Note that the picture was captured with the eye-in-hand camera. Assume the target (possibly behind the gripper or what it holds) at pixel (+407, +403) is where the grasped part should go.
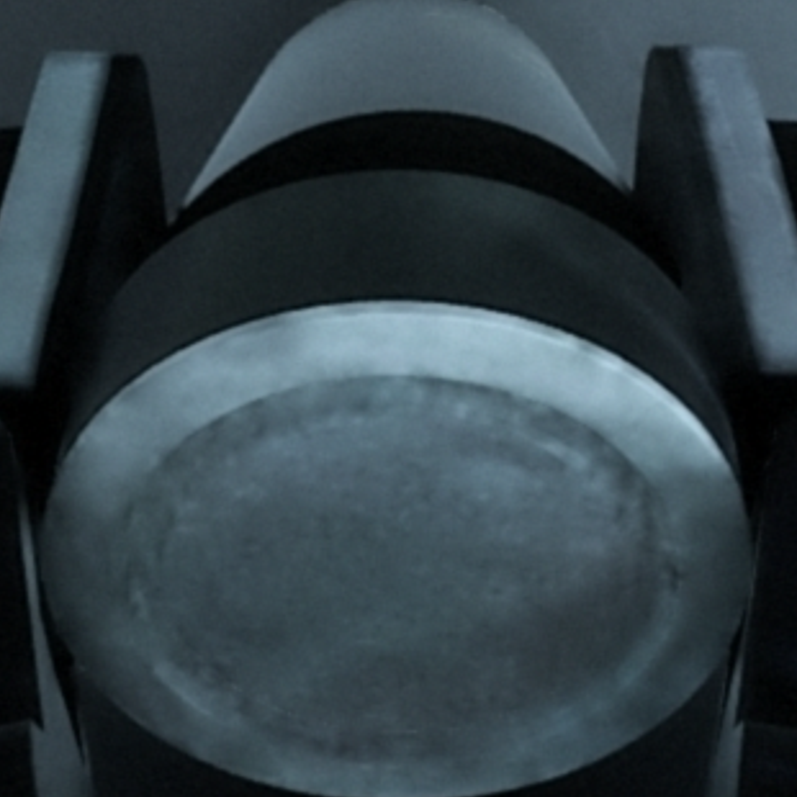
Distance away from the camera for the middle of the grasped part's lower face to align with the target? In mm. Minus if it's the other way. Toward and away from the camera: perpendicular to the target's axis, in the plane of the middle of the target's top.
0.1
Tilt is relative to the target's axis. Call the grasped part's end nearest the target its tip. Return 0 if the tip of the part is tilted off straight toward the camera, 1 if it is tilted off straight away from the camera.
0
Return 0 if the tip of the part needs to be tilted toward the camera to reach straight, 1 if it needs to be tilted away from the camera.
1
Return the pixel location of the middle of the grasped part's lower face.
[400, 442]
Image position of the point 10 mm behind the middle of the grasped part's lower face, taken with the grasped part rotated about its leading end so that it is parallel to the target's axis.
[398, 504]
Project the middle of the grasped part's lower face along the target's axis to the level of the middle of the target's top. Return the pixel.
[402, 401]
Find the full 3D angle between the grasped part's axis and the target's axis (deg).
21
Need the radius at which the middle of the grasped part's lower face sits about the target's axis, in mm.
0.4
